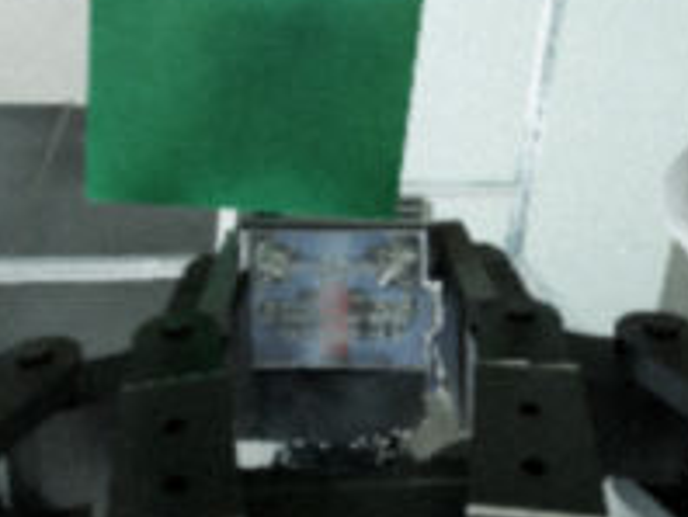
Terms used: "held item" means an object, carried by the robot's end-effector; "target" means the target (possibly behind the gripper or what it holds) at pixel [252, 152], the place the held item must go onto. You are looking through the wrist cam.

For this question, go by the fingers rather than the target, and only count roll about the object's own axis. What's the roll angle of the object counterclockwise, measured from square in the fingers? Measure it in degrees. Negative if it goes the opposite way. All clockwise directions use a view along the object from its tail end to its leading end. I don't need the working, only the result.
7
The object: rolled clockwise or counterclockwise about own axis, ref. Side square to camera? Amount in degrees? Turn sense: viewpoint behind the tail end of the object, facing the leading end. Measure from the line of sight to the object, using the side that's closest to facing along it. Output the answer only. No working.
7° counterclockwise
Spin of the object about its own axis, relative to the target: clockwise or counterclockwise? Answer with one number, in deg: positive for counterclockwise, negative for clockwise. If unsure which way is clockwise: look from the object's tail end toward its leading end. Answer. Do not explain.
10
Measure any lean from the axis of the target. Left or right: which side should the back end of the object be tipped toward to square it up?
Left
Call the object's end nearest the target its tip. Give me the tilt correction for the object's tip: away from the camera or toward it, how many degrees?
Toward the camera, 14°
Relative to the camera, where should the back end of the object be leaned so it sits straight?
Away from the camera
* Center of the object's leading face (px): [339, 208]
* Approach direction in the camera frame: [0.10, -0.96, -0.25]
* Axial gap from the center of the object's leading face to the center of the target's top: 9.2 mm
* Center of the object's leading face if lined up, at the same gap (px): [248, 199]
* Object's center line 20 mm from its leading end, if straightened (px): [329, 304]
